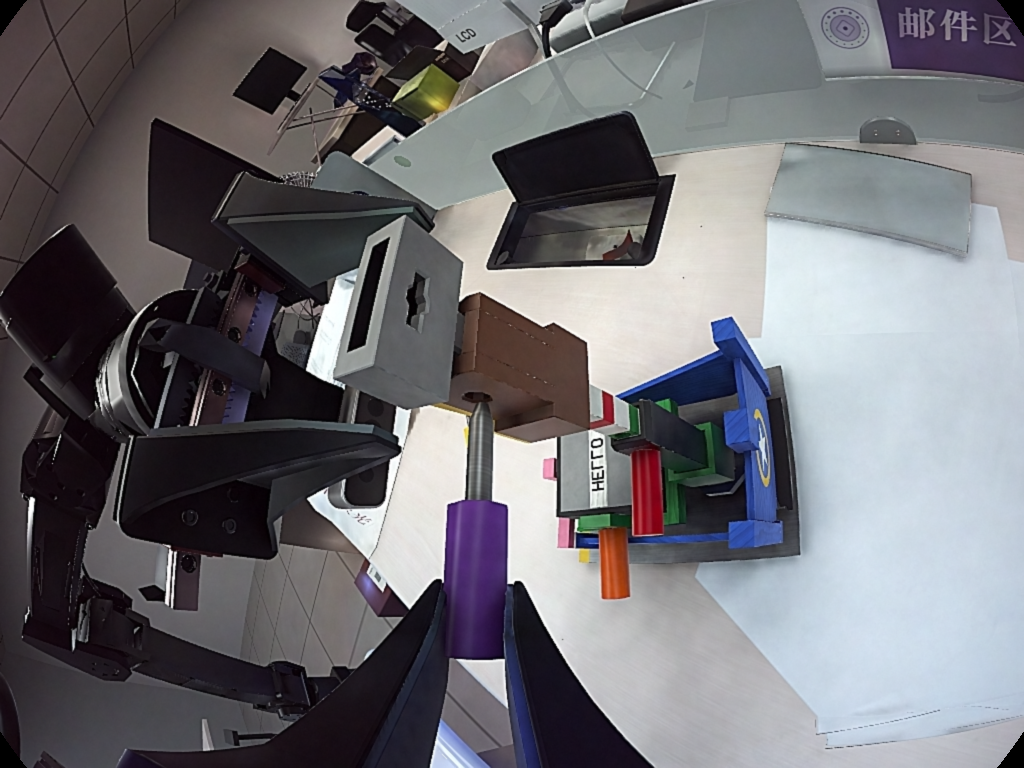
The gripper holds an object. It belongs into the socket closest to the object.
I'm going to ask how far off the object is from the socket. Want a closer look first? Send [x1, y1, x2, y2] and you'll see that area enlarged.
[430, 350, 560, 480]
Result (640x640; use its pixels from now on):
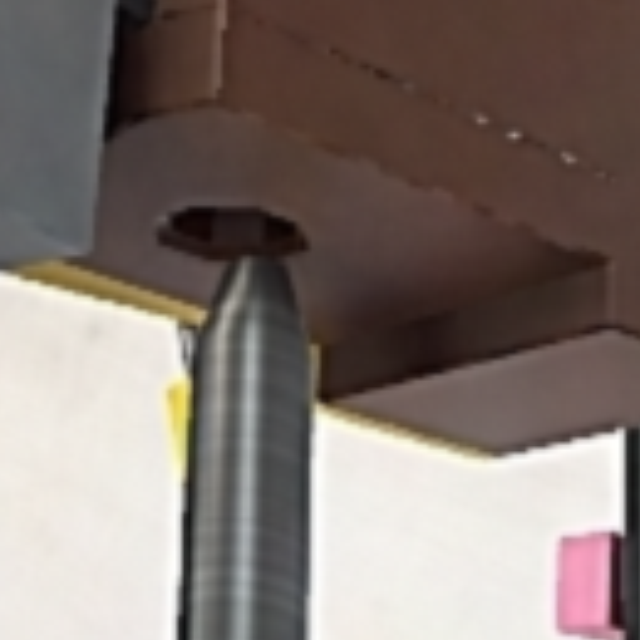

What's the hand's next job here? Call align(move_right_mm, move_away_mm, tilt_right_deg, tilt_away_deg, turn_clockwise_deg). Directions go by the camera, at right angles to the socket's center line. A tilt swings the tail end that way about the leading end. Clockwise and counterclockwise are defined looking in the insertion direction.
align(-1.6, 1.7, -1, 9, 0)
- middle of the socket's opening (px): [230, 233]
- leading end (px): [256, 268]
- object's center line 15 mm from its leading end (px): [247, 509]
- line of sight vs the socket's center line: 70°
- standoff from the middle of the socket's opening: 3 mm
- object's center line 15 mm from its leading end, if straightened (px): [241, 521]
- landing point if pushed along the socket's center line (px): [259, 225]
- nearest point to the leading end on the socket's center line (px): [228, 275]
